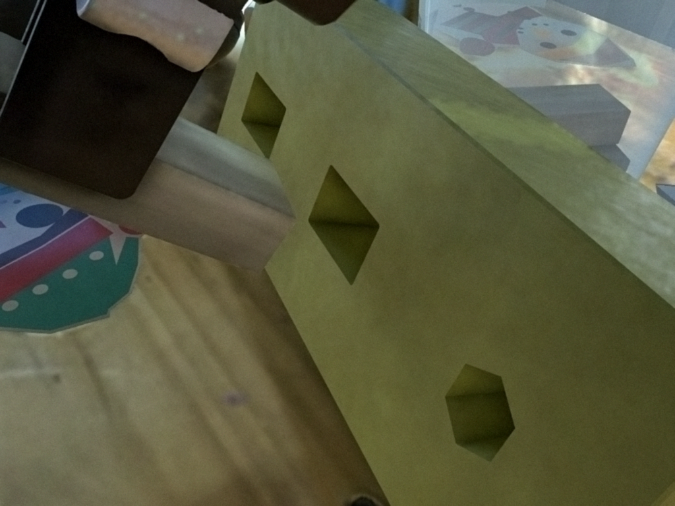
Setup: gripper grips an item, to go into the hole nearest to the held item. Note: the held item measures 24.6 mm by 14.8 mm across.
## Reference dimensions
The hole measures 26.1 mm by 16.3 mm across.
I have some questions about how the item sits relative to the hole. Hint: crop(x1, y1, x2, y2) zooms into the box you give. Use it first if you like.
crop(40, 60, 430, 450)
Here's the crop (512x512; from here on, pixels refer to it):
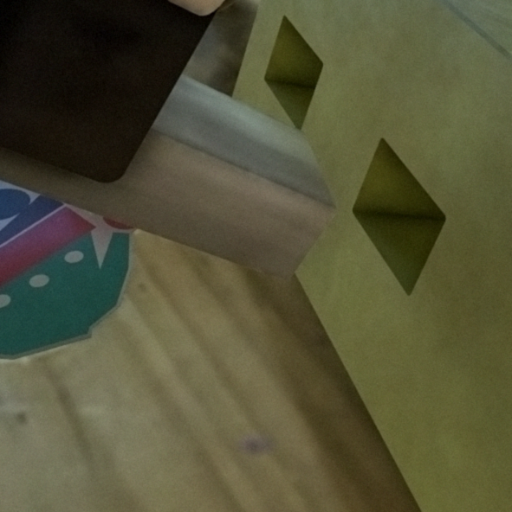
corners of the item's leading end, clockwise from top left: [305, 131], [340, 210], [288, 283], [261, 197]
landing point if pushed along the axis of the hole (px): [394, 213]
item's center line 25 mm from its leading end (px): [153, 143]
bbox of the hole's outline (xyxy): [351, 136, 447, 297]
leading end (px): [297, 203]
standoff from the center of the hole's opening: 18.7 mm

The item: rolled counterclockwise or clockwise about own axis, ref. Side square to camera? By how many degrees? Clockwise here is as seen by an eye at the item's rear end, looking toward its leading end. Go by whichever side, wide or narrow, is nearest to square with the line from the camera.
clockwise, 25 degrees

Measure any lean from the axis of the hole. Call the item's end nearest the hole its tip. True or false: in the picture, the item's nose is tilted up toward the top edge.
False

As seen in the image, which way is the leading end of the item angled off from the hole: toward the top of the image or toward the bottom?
bottom

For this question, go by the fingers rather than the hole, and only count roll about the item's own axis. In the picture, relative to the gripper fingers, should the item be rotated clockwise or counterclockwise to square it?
It should be rotated clockwise.

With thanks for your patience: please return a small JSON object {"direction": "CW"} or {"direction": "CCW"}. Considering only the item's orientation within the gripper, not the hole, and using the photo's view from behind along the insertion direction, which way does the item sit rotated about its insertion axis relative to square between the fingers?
{"direction": "CCW"}
